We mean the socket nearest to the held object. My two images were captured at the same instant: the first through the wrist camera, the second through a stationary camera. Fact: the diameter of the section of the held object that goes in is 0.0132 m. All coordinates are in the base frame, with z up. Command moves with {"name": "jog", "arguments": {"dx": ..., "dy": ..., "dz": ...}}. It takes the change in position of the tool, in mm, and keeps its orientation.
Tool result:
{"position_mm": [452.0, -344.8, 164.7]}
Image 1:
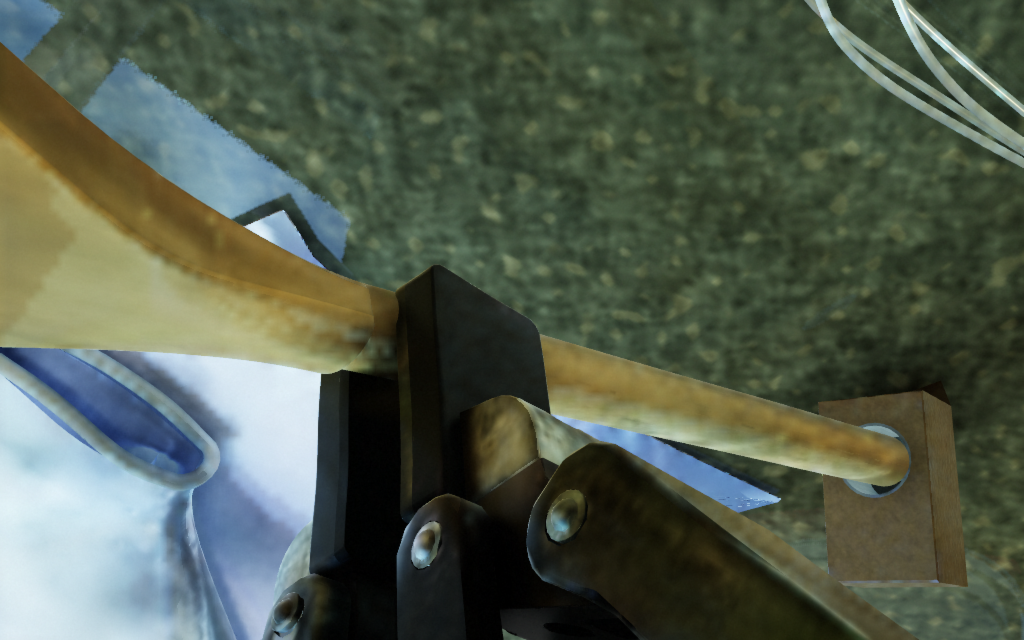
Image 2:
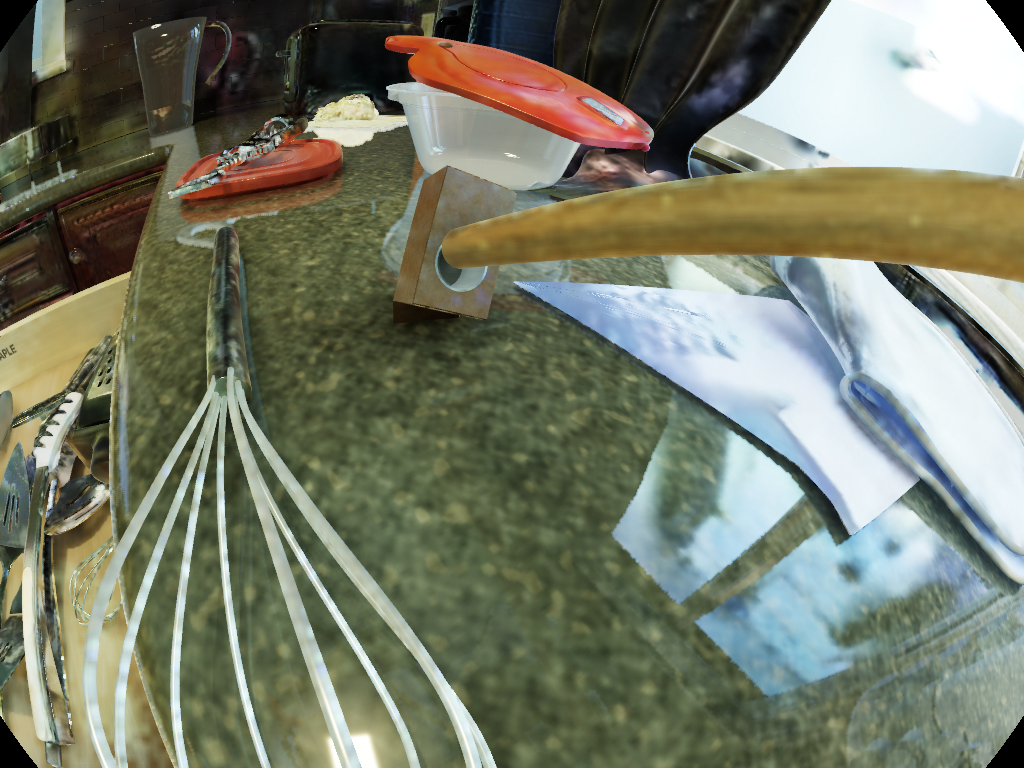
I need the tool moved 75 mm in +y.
{"name": "jog", "arguments": {"dx": 0.0, "dy": 75.0, "dz": 0.0}}
